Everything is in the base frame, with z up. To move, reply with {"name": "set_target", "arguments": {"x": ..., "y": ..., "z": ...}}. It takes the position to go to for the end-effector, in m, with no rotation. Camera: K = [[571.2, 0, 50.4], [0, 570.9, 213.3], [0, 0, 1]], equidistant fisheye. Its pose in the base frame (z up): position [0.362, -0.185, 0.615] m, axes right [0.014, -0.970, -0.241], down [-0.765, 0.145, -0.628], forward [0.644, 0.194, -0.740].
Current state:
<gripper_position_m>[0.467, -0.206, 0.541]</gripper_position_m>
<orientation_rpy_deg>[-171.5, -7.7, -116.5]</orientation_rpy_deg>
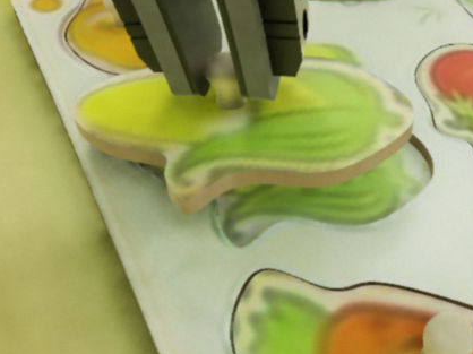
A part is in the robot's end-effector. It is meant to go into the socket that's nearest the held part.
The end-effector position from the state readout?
[0.467, -0.206, 0.541]
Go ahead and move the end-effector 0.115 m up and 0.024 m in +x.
{"name": "set_target", "arguments": {"x": 0.491, "y": -0.206, "z": 0.656}}
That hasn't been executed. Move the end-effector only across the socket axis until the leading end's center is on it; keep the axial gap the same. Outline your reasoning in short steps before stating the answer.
Now at [0.467, -0.206, 0.541]
Move by [0.002, -0.011, 0.000]
x: 0.467 + 0.002 = 0.469
y: -0.206 - 0.011 = -0.217
z: 0.541 + 0.000 = 0.541
Answer: {"name": "set_target", "arguments": {"x": 0.469, "y": -0.217, "z": 0.541}}
